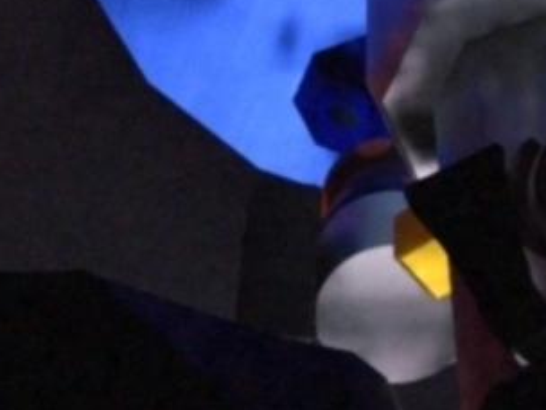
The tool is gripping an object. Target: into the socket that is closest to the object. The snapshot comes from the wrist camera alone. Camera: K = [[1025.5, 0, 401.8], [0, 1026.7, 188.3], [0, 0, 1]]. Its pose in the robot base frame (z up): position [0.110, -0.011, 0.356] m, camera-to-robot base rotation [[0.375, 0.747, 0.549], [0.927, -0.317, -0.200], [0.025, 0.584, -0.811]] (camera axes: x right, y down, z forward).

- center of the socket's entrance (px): (367, 100)
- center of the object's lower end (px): (387, 194)
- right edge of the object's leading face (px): (453, 192)
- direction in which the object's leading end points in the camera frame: [-0.04, -0.43, 0.90]
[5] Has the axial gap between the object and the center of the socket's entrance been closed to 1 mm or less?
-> no
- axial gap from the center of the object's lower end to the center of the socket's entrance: 5.5 mm
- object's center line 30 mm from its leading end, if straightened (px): (391, 350)
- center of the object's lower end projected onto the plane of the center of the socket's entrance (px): (387, 170)
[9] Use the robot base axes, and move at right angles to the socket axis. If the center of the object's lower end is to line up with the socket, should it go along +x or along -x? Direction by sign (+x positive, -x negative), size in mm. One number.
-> -11.6
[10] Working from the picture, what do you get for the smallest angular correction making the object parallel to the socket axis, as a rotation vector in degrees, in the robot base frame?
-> [5, 9, 0]
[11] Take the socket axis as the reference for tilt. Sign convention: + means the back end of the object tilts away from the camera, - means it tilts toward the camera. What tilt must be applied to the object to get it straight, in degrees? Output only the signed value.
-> +10.4
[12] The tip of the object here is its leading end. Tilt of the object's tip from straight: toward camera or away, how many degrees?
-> Away, 10.4°
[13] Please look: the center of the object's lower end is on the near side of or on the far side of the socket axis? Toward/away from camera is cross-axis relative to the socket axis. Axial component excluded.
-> far side
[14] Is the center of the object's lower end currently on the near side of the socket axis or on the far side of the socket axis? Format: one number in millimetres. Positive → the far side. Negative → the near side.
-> 11.5
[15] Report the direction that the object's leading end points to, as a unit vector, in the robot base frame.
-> [0.16, -0.08, -0.98]
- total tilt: 10.5°
